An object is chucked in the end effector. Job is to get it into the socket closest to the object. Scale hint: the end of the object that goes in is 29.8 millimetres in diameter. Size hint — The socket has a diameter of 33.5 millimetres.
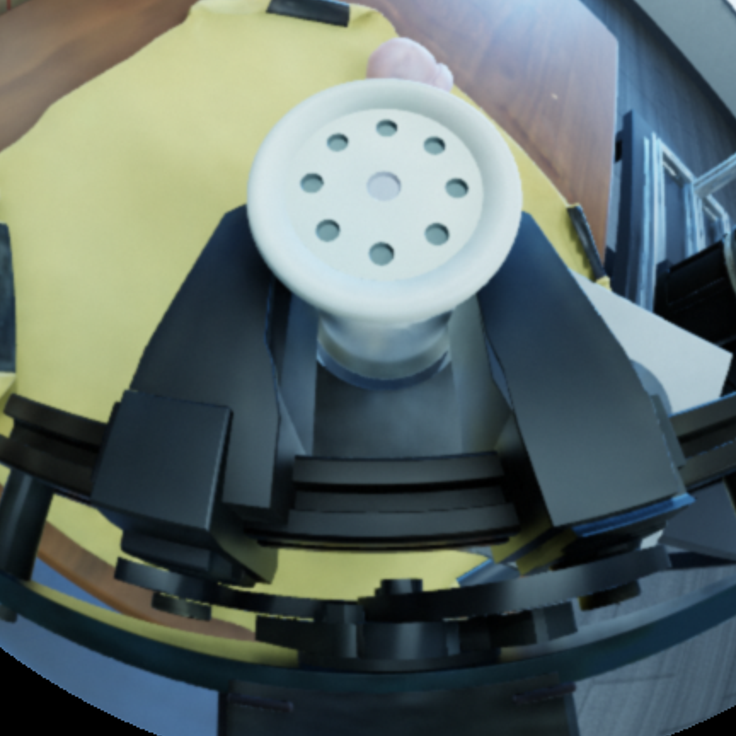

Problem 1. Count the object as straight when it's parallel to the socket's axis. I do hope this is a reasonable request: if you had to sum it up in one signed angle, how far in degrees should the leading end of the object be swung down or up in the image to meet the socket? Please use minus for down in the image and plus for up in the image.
+2°
